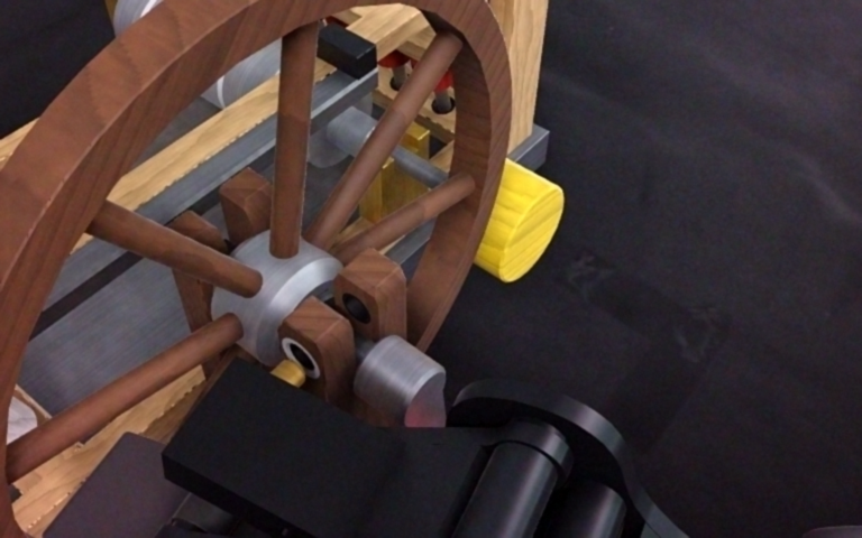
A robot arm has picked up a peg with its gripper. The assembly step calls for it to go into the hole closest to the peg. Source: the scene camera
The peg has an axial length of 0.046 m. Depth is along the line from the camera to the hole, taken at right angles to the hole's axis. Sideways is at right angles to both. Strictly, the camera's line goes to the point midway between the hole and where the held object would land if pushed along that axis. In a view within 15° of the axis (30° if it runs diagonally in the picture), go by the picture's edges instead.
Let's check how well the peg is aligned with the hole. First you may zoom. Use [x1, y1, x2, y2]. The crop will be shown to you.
[260, 280, 380, 400]
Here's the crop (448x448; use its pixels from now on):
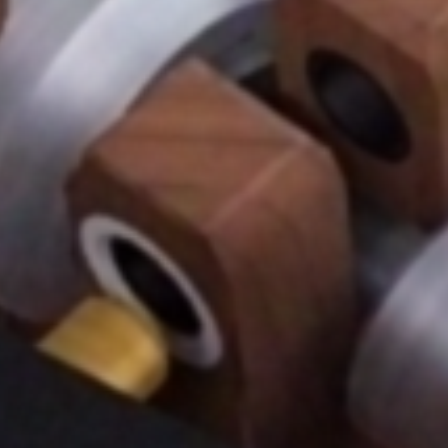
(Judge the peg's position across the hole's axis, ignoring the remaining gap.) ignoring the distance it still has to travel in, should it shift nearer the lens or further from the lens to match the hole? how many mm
further from the lens, 4 mm
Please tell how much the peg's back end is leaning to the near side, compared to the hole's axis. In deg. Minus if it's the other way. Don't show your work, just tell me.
2
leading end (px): (139, 327)
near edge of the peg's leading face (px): (154, 313)
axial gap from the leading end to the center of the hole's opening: 0.3 cm
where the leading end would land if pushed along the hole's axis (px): (188, 281)
